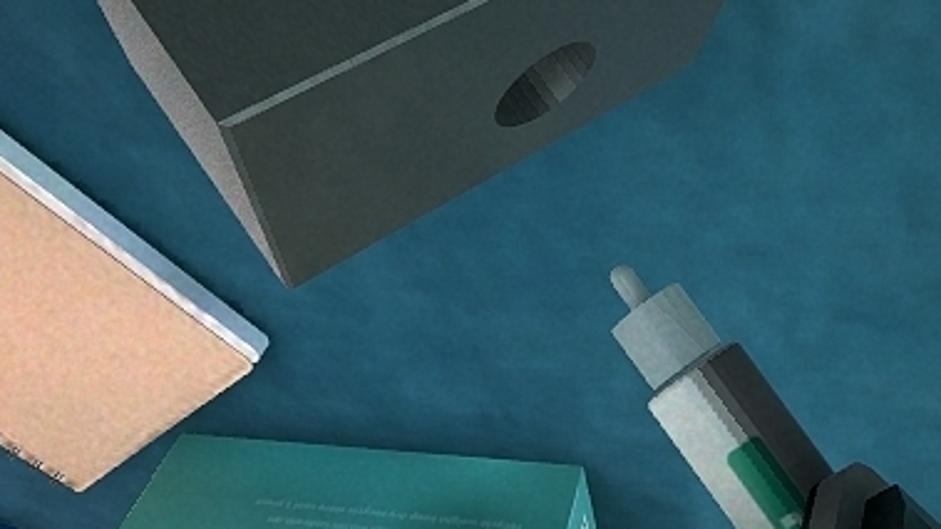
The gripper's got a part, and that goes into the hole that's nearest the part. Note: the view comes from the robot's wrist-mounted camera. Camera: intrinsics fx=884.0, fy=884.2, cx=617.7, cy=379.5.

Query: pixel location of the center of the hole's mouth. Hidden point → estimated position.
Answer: (545, 85)

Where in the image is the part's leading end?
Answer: (615, 267)

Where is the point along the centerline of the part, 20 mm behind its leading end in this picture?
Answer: (695, 376)

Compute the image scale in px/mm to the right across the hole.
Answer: 7.2

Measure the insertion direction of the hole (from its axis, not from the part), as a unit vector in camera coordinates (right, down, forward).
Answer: [-0.58, -0.81, 0.06]

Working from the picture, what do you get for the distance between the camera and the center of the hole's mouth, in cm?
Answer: 13.1 cm

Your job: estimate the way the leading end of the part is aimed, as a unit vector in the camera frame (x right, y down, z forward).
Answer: [-0.58, -0.81, 0.07]

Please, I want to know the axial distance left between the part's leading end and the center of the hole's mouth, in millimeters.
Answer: 25.2

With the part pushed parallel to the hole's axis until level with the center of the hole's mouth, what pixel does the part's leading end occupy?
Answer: (517, 131)

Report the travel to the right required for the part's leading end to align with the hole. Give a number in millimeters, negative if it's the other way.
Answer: 7.2

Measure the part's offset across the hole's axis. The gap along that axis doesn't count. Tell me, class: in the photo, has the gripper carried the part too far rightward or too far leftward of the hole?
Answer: It has carried it too far leftward.

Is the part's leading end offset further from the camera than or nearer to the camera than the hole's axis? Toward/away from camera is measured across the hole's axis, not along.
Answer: Further

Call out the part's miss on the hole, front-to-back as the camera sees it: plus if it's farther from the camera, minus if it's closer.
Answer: +7.5 mm

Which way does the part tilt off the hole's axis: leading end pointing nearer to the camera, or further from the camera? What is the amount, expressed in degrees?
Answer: 1 degree further

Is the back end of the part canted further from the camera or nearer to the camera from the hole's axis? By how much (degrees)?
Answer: 1 degree nearer
